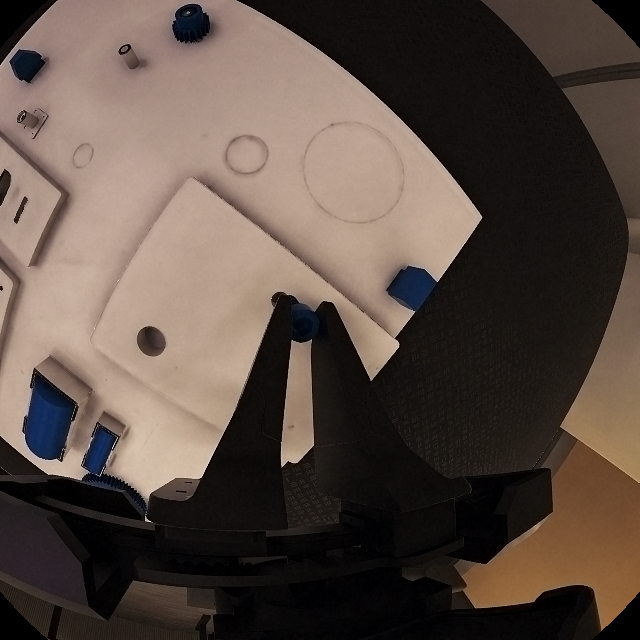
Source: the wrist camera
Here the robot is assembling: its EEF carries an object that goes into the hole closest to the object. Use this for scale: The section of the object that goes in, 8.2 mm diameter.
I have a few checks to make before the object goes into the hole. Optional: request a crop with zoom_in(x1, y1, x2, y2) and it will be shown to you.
zoom_in(240, 250, 340, 350)
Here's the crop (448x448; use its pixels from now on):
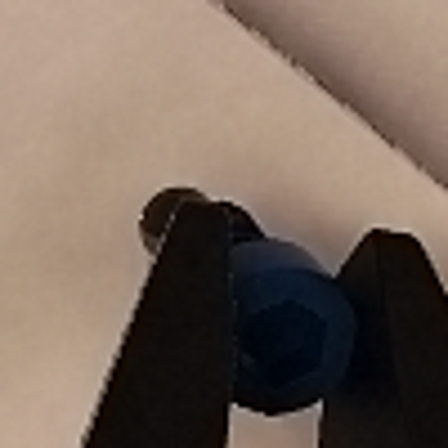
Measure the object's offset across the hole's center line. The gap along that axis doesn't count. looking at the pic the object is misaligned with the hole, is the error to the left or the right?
to the right
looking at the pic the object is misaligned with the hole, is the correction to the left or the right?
to the left
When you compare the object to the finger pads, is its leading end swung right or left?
Left
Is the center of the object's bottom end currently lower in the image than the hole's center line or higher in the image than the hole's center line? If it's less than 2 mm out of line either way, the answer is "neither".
Higher
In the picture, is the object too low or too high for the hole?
It's too high in the picture.
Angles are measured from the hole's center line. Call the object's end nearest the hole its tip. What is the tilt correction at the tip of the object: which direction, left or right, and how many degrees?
Right, 3°
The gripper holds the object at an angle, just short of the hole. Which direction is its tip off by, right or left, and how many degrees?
Left, 3 degrees
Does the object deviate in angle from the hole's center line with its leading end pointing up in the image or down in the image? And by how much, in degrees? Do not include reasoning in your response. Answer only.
5° up
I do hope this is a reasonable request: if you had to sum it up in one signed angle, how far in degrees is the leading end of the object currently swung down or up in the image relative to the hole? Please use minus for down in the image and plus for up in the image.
+5°
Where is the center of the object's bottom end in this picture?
x=215, y=239
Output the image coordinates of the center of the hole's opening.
x=179, y=226
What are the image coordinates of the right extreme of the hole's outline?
x=219, y=224
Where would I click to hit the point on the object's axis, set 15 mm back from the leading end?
x=248, y=289
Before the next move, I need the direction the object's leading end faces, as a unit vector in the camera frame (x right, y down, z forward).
[-0.29, -0.35, 0.89]
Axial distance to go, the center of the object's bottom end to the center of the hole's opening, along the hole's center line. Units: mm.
Unclear when looking along the axis: probably 9 to 25 mm. A look from the side would settle it.
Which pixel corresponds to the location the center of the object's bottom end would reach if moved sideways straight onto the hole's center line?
x=201, y=266
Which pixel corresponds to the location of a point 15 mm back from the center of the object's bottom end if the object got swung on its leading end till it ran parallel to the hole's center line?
x=239, y=275
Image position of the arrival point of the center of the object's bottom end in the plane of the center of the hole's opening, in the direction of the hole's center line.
x=192, y=202
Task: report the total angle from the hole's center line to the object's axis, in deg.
6
